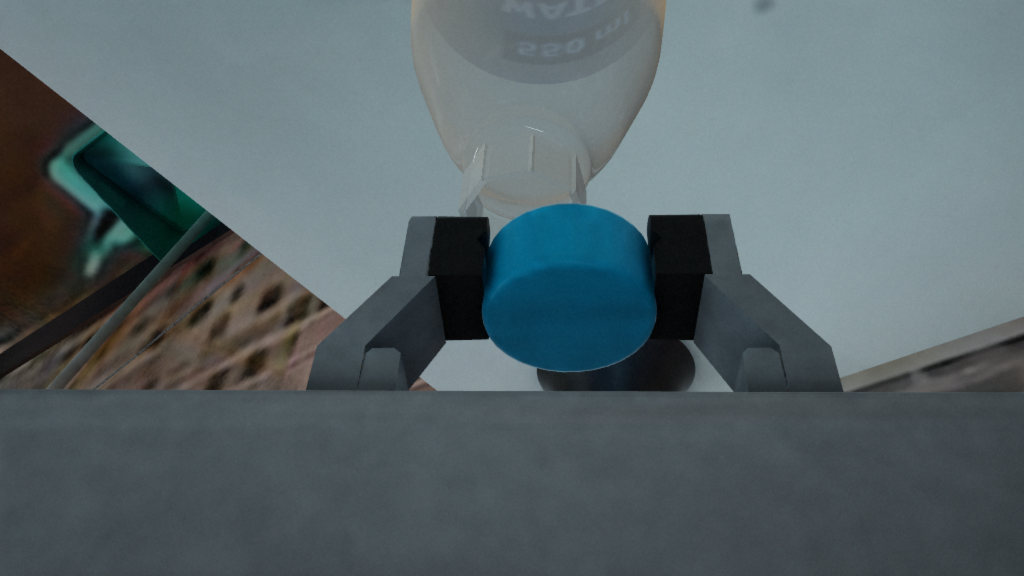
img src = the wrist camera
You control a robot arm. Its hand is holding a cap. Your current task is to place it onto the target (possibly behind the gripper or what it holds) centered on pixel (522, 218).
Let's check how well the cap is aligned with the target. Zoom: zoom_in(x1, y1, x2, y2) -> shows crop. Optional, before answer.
zoom_in(390, 10, 810, 430)
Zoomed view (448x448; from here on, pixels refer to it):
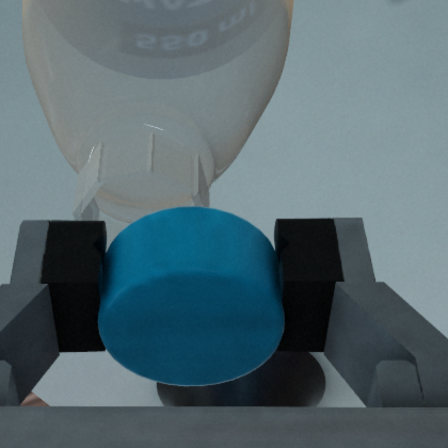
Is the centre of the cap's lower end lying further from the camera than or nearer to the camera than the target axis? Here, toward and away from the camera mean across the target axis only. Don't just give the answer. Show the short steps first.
Leading end at (190, 268), target at (141, 222)
Gap along the axis ≈ 12.2 mm
Pushed straight on, it lands at (191, 221)
Its miss has a component of 3.4 px nearer to the camera
Scale that way ≈ 4.0 px/mm
Offset = 3.4 / 4.0 = 0.8 mm
=> nearer
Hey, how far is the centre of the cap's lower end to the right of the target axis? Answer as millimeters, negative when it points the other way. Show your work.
Leading end at (190, 268), target at (141, 222)
Gap along the axis ≈ 12.2 mm
Pushed straight on, it lands at (191, 221)
Its miss has a component of 49.6 px to the right
Scale that way ≈ 5.39 px/mm
Offset = 49.6 / 5.39 = 9.2 mm
=> 9.2
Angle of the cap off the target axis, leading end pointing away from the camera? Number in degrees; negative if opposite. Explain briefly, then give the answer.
If it were straight, the cap would be seen about 45° from end-on
It's seen about 46° from end-on
Its back end leans 46 - 45 = 1° further from the camera, so its leading end points nearer to the camera
=> -1
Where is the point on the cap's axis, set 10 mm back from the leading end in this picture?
(190, 310)
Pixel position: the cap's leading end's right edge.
(278, 271)
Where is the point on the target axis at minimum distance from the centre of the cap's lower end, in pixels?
(138, 269)
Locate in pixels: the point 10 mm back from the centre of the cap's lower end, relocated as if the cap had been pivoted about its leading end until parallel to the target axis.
(189, 310)
